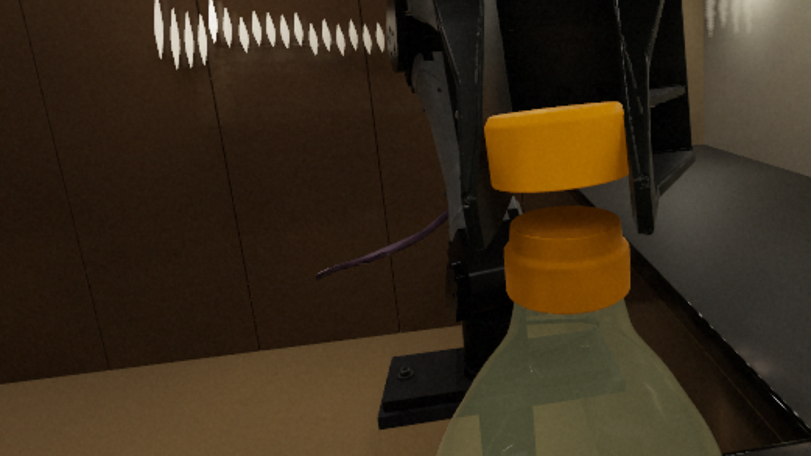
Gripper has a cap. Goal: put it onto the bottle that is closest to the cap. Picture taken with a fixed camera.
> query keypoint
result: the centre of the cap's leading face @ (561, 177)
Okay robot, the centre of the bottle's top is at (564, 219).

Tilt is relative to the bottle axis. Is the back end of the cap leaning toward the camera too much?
No
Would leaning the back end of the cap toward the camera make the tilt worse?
No
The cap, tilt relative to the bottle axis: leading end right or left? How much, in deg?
right, 3 deg
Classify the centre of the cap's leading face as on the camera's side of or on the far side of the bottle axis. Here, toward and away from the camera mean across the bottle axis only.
camera's side
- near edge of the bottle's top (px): (565, 238)
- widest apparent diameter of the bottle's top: 111 px
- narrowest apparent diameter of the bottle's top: 33 px
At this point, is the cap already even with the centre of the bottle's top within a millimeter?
no
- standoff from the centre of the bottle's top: 11.4 mm
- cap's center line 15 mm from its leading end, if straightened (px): (558, 113)
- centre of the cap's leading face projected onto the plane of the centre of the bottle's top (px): (564, 224)
